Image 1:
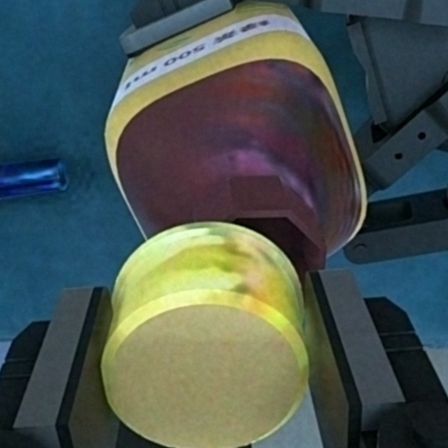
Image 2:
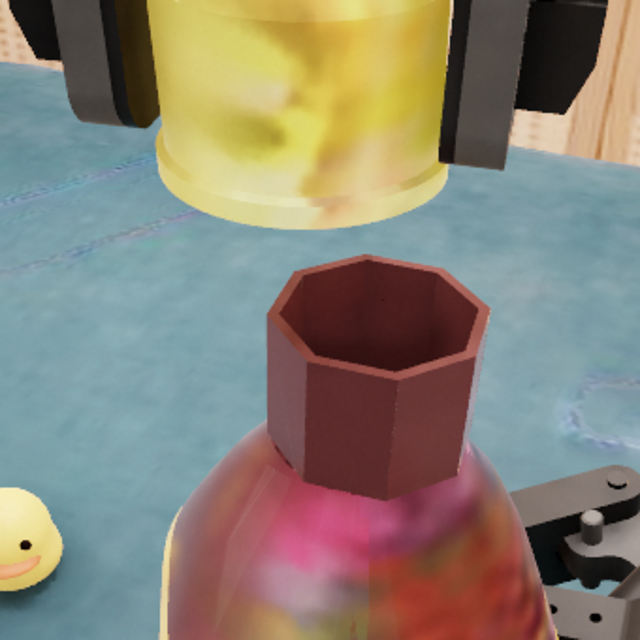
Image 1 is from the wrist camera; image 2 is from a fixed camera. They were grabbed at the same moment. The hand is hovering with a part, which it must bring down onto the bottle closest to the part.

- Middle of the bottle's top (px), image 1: (260,272)
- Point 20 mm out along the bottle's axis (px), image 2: (392,157)
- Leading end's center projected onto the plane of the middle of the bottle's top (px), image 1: (205,264)
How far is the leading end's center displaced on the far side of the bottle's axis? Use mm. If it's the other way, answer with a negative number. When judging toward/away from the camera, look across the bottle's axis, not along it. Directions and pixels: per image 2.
4.5
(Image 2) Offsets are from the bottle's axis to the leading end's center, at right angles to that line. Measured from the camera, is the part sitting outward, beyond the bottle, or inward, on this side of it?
Outward
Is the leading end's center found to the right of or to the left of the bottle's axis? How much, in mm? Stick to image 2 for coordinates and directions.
Left, 9.9 mm
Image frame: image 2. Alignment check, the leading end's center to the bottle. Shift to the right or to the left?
Right
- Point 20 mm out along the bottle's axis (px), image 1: (270,324)
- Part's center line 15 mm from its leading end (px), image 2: (303,33)
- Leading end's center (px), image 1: (207,306)
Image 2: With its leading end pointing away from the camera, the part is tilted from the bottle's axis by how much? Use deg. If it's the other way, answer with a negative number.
1
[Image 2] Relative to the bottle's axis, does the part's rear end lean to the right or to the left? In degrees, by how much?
Left, 1°
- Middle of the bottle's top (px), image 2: (380,311)
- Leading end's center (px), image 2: (303,165)
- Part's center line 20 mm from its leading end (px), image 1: (208,372)
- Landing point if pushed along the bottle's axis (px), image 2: (301,287)
